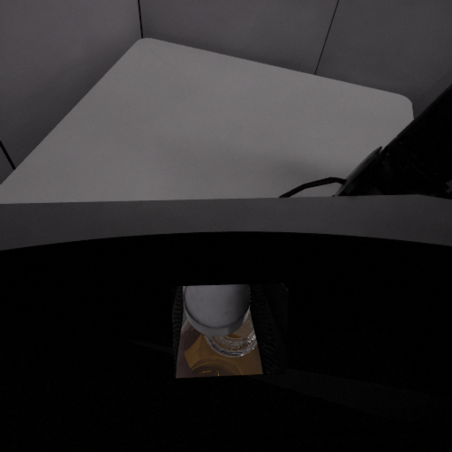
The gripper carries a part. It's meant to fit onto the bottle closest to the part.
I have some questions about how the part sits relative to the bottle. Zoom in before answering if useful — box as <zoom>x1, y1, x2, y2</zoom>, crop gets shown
<zoom>120, 250, 260, 390</zoom>
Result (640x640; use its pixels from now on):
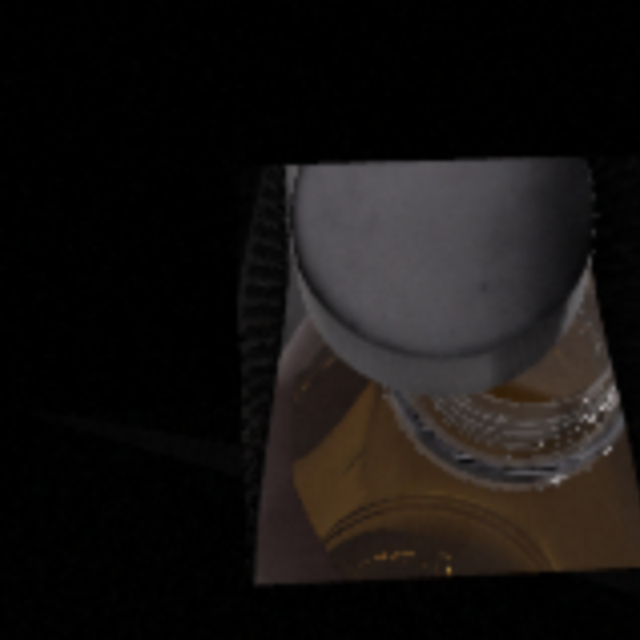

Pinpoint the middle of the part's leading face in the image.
[443, 252]

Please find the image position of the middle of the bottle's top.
[524, 301]

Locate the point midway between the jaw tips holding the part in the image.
[441, 127]

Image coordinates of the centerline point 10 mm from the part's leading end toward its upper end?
[442, 213]

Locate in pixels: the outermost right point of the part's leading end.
[586, 282]

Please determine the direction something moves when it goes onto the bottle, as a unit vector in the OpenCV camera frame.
[-0.09, 0.60, 0.80]

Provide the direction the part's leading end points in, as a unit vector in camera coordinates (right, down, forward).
[-0.02, 0.57, 0.82]

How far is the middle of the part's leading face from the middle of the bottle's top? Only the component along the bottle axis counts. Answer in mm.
5 mm

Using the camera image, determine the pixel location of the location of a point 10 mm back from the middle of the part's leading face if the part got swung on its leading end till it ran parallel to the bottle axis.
[450, 210]

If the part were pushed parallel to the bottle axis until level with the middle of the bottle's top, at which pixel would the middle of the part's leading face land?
[439, 273]

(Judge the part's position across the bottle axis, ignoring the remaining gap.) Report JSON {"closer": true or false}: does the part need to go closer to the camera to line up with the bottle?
{"closer": true}

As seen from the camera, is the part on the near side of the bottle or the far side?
far

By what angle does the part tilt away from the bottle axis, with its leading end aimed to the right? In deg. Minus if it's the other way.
+4

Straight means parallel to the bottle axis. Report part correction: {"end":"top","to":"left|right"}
{"end":"top","to":"right"}

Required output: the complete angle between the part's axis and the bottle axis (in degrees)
4
